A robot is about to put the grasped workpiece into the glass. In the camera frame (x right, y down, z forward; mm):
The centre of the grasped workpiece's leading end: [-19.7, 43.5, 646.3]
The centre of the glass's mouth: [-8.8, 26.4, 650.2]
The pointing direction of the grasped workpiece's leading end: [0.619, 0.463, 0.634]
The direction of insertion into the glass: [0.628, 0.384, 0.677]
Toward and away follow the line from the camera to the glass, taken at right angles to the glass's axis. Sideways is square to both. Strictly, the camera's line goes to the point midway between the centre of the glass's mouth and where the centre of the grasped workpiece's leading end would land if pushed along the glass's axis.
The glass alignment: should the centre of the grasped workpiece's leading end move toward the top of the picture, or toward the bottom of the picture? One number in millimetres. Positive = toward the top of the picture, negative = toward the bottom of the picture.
20.4
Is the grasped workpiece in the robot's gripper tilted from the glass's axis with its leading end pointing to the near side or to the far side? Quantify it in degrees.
Near side, 3 deg
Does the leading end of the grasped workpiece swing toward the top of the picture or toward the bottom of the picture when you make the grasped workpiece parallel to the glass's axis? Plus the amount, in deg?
Up, 4 deg
